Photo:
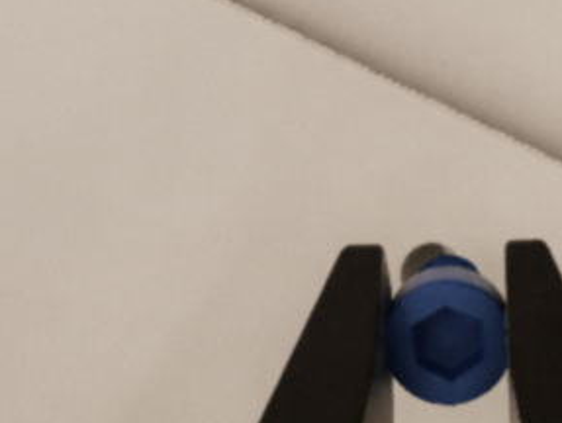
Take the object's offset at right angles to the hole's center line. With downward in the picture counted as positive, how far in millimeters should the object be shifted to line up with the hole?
+2 mm
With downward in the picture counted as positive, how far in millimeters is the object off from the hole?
-2 mm
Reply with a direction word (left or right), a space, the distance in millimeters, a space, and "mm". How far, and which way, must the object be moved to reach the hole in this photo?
right 3 mm
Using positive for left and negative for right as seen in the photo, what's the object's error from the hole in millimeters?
+3 mm
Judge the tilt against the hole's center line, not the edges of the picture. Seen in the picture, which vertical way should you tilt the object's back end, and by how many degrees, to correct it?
Up, 4°
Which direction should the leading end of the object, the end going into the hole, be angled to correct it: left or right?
left
